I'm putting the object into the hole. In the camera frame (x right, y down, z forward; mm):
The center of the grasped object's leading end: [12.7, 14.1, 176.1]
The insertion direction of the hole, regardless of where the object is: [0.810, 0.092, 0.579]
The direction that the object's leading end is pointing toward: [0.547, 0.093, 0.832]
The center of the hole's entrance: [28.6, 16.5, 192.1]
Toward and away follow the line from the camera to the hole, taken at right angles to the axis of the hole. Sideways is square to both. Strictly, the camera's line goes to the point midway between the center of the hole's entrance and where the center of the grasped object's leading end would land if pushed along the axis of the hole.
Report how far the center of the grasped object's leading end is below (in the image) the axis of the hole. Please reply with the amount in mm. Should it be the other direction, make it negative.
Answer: -0.2
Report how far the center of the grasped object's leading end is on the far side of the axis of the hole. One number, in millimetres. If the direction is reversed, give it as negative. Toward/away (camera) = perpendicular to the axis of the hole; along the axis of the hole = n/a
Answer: -3.8
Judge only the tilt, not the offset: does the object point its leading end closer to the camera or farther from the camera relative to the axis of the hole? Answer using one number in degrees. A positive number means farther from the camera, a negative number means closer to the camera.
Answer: 21
